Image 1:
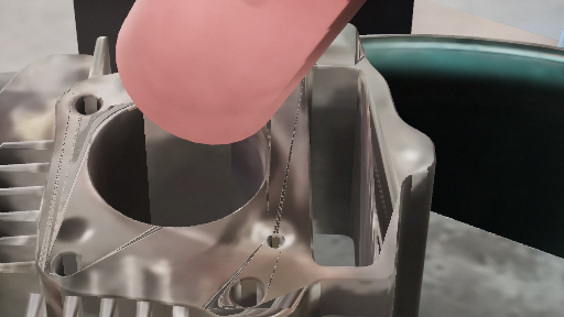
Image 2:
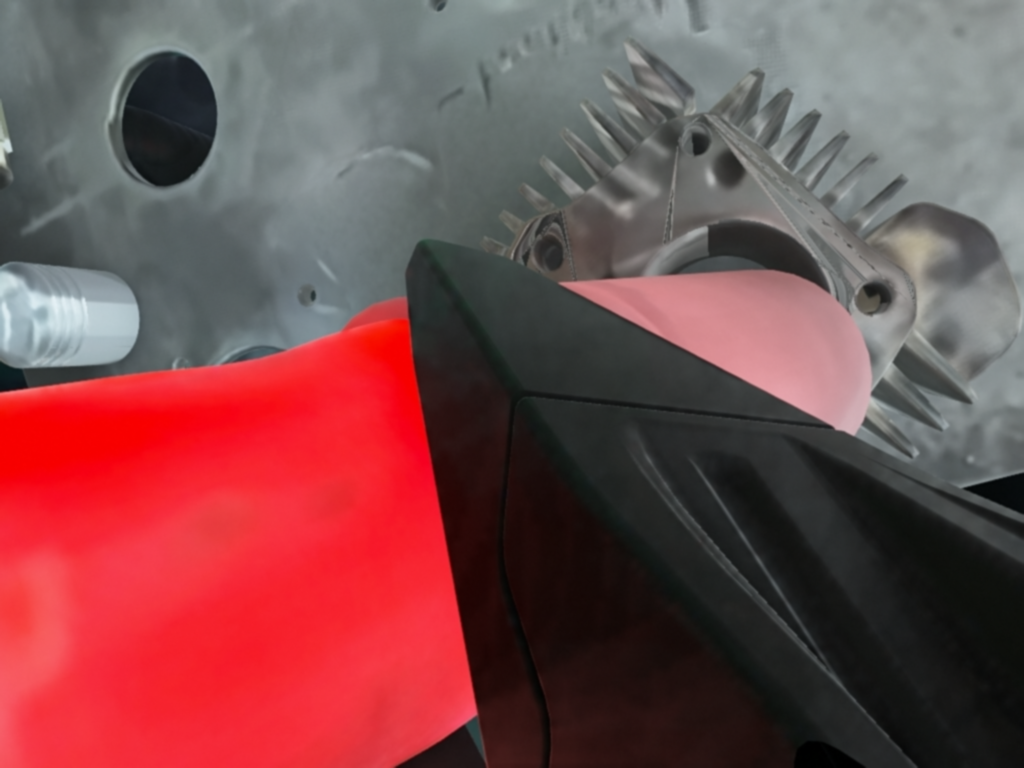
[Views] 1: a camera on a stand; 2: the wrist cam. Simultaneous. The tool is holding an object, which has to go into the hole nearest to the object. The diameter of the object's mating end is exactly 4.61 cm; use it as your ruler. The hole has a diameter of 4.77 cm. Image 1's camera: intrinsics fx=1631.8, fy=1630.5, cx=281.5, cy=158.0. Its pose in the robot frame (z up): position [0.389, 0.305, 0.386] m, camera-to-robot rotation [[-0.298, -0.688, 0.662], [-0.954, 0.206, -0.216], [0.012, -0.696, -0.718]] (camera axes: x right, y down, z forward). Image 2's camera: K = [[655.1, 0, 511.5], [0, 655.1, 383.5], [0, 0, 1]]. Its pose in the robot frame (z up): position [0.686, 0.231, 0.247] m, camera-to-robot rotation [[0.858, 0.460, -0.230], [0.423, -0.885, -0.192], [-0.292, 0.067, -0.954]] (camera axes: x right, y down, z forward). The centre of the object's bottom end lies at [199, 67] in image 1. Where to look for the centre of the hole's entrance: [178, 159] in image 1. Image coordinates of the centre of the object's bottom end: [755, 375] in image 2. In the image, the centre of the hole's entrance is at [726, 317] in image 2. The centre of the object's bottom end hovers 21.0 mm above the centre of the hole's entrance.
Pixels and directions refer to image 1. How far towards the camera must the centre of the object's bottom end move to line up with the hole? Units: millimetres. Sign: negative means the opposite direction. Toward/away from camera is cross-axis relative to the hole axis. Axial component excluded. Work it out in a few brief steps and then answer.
Lower end at [199, 67], hole at [178, 159]
Gap along the axis ≈ 21.0 mm
Pushed straight in, it lands at [201, 123]
Its miss has a component of 34.5 px away from the camera
Scale that way ≈ 2.62 px/mm
Offset = 34.5 / 2.62 = 13.2 mm
So: 13.2
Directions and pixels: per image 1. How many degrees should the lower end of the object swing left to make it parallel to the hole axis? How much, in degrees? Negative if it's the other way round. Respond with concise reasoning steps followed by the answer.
Lower end at [199, 67]
20 mm back along its center line: [226, 28]
If it were straight, that would be at [197, 9]
The difference has a component of 27.9 px right
At about 3.93 px/mm, that's 27.9 / 3.93 = 7.1 mm
Its tail end leans asin(7.1 / 20) = 21° that way, so its lower end points left
So: -21
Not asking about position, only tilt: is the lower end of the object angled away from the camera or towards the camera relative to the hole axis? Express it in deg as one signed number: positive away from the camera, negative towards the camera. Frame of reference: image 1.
16
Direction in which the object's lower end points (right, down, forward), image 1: [-0.38, 0.46, 0.80]
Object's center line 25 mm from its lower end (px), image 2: [704, 395]
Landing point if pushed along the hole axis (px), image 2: [750, 371]
